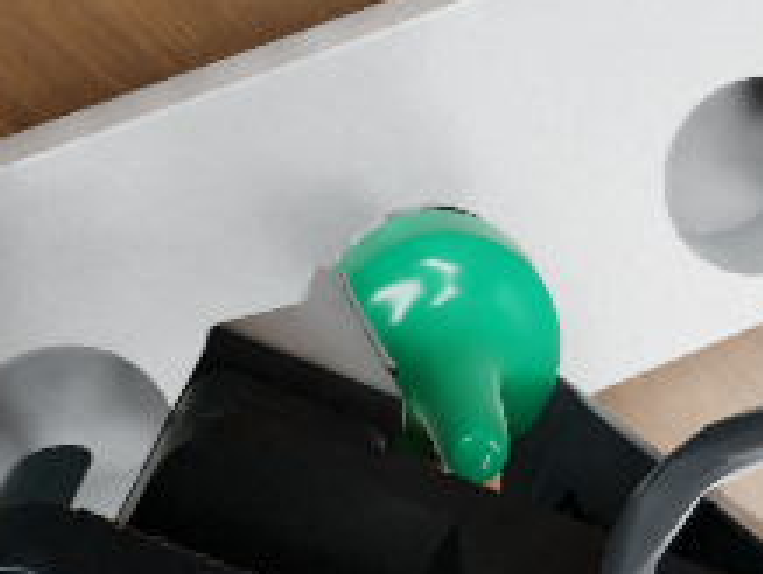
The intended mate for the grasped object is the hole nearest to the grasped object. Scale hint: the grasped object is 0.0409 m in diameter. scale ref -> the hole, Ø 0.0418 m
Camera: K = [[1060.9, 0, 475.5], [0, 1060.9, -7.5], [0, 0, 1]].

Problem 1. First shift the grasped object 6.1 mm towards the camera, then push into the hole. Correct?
No. That move goes the wrong way. Move the grasped object 6.1 mm away from the camera. Then slide it straight in.
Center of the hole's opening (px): (427, 308)
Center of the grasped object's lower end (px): (433, 324)
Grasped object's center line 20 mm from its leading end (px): (449, 371)
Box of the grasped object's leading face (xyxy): [315, 209, 547, 438]
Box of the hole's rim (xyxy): [321, 205, 530, 410]
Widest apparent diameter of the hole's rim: 215 px
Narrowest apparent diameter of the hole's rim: 201 px
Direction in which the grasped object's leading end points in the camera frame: [-0.16, -0.06, 0.98]
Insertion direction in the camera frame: [-0.16, -0.09, 0.98]
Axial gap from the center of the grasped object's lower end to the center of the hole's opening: 22.6 mm
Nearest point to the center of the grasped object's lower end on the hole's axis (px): (441, 356)
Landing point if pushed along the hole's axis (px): (420, 279)
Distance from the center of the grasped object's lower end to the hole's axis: 6.1 mm
